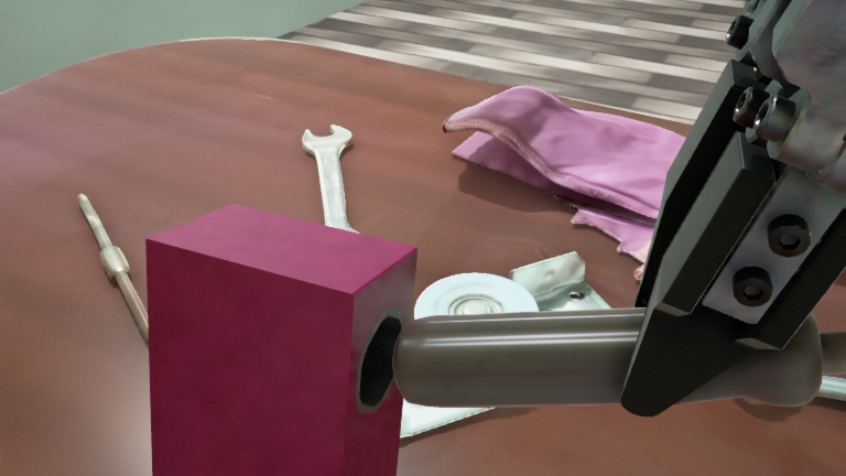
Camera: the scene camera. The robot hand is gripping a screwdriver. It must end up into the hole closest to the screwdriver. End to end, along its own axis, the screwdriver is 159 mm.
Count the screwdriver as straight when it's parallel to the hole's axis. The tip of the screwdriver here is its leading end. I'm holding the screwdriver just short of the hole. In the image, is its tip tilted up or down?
Down
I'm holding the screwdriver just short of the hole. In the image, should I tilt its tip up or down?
Up
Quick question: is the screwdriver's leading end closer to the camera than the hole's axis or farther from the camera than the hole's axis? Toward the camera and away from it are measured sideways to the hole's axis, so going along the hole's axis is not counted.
Closer
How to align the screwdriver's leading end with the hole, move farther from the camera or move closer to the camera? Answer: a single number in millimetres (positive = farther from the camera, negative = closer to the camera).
3.7
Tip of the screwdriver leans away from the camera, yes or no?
Yes
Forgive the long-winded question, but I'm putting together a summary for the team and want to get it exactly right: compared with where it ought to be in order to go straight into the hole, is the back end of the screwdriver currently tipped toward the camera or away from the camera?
Toward
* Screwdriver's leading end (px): (401, 362)
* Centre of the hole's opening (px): (381, 361)
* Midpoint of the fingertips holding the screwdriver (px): (638, 376)
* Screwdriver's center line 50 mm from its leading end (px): (630, 357)
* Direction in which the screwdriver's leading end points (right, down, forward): [-0.93, 0.08, 0.35]
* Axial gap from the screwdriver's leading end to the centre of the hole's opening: 6.1 mm
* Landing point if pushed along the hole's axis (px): (377, 355)
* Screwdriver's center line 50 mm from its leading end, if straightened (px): (625, 429)
